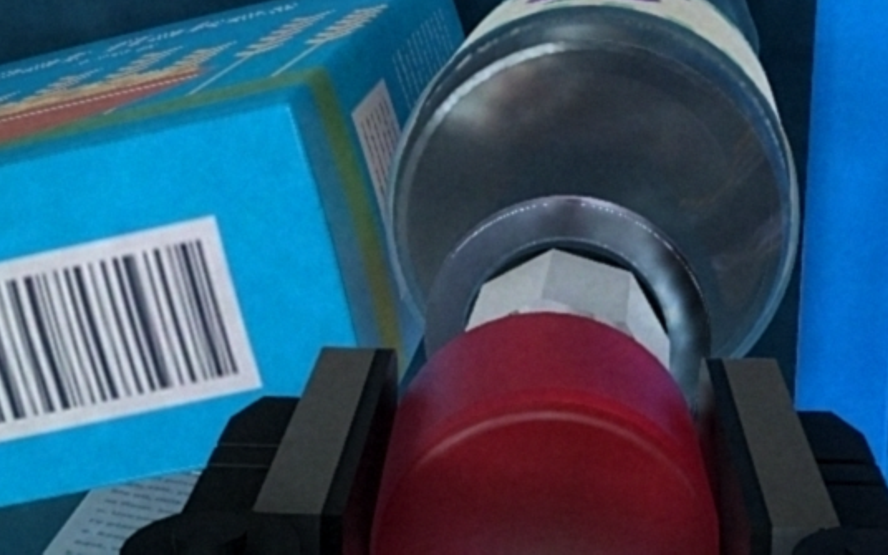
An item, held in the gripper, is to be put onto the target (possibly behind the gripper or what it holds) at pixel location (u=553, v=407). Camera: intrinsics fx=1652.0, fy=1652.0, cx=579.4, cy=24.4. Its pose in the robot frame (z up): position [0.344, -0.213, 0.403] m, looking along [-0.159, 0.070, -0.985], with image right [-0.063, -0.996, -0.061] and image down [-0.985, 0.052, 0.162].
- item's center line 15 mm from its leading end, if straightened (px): x=528, y=533
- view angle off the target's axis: 22.8°
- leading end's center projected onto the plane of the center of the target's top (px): x=556, y=390
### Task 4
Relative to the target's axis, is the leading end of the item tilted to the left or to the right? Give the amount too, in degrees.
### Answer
left, 5.3°
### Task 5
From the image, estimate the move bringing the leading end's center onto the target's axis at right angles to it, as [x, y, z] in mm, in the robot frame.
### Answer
[-1.9, 0.5, 0.0]
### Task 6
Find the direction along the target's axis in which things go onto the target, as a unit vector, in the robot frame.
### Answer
[0.00, 0.00, -1.00]
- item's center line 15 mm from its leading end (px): x=545, y=533
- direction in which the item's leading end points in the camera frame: [-0.03, -0.16, 0.99]
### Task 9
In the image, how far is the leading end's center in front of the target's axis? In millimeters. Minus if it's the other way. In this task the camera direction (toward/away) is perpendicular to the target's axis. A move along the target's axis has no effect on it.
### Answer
2.0
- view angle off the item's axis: 24.1°
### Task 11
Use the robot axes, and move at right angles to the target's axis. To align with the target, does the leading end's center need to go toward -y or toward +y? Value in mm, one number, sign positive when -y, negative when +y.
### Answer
-0.5
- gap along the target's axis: 17.5 mm
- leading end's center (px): x=543, y=460
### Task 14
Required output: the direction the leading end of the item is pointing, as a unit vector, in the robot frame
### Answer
[0.01, 0.09, -1.00]
